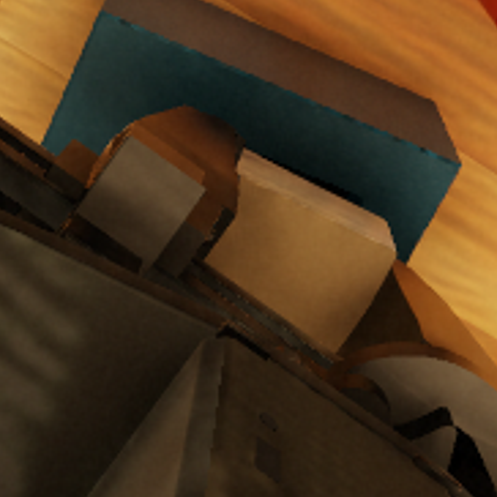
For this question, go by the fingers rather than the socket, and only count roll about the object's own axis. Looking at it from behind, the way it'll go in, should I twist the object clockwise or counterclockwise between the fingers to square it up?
clockwise
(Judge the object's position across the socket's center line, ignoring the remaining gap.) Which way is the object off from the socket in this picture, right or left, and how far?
Right, 5 mm
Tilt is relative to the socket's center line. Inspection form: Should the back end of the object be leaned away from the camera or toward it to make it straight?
The back end should be leaned 11° away from the camera.
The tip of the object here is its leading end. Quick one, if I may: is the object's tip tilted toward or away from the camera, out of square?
Away
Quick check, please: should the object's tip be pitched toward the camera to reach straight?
Yes
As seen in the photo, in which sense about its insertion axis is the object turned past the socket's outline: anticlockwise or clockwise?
clockwise
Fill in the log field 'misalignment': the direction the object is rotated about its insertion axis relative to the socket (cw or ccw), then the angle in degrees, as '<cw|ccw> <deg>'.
cw 2
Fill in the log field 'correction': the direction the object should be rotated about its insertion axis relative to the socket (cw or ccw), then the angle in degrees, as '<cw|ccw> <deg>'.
ccw 2
